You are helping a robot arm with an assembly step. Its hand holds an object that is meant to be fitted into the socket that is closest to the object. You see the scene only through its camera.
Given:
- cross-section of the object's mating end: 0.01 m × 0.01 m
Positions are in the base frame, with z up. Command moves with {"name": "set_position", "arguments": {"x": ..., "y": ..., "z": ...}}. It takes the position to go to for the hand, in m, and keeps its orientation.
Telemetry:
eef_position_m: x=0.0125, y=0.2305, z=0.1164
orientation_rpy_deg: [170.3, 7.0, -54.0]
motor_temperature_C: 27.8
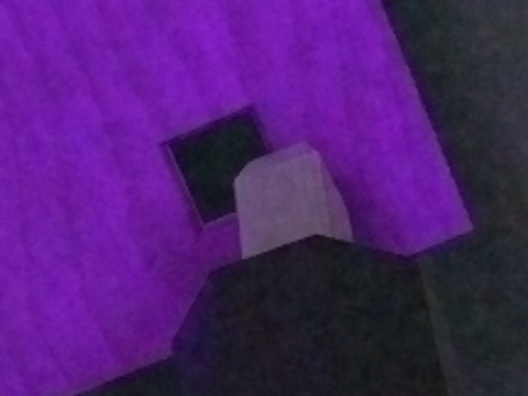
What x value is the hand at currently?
0.0125 m
